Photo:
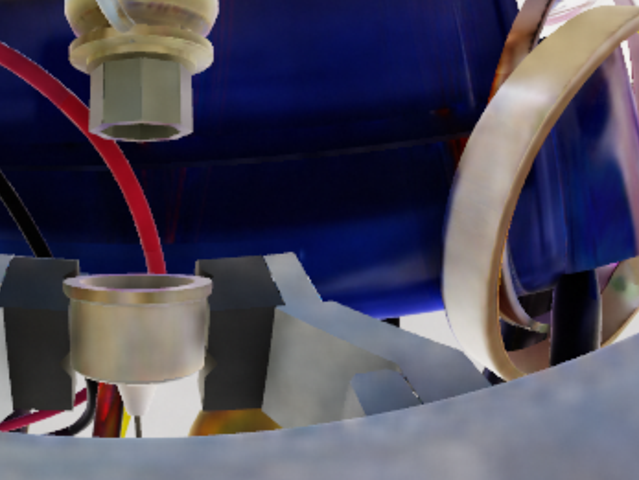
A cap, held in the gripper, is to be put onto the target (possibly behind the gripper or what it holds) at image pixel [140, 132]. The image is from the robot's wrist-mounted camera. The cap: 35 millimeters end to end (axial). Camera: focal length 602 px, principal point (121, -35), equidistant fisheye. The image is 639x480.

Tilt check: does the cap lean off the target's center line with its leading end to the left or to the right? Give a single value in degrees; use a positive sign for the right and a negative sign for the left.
-1
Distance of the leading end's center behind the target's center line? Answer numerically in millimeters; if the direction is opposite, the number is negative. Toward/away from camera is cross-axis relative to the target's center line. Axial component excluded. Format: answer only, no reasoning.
4
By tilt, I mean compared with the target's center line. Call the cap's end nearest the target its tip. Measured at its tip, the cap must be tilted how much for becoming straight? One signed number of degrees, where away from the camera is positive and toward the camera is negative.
+5°
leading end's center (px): (137, 281)
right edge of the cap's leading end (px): (211, 279)
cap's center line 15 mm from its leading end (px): (137, 385)
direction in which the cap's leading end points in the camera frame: [0.00, -0.92, 0.39]
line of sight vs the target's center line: 78 degrees
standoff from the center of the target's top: 20 mm
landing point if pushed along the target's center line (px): (139, 137)
